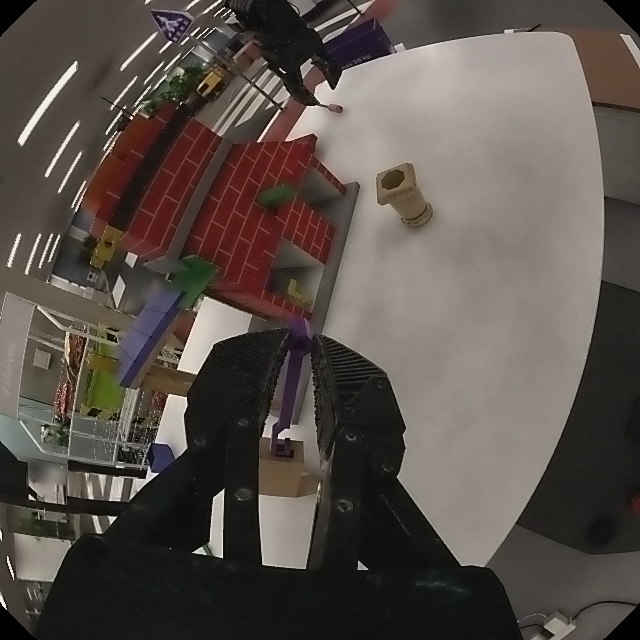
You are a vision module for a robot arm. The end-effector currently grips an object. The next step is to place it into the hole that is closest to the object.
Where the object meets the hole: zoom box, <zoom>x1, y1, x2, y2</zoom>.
<zoom>230, 400, 330, 500</zoom>
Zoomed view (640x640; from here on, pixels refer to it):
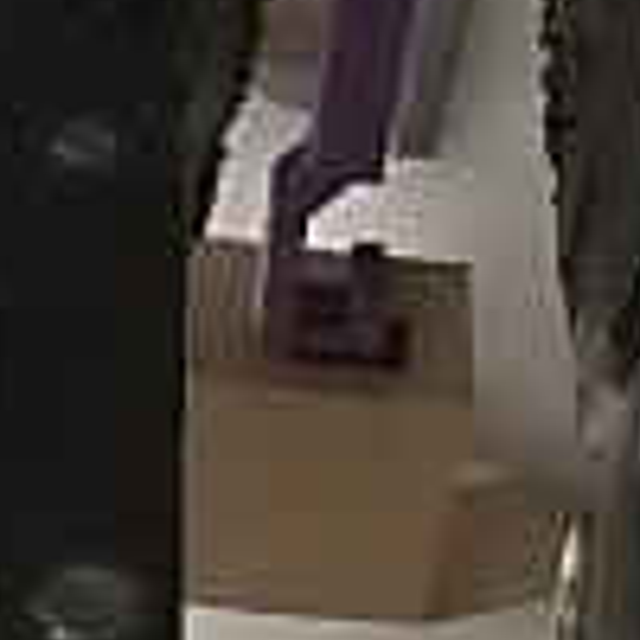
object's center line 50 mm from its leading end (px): [365, 29]
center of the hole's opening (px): [351, 340]
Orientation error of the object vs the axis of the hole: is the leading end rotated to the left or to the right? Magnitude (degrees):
left, 1°
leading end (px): [315, 326]
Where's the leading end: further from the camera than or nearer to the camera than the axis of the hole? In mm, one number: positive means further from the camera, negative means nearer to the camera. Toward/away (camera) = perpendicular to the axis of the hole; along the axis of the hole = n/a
-10.5
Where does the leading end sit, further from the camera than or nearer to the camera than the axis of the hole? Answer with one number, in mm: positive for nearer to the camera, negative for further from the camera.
+10.5
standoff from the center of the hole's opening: 14.0 mm
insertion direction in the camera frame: [-0.18, 0.90, 0.39]
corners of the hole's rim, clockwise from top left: [291, 307], [412, 319], [412, 373], [287, 361]
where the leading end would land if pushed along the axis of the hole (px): [305, 395]
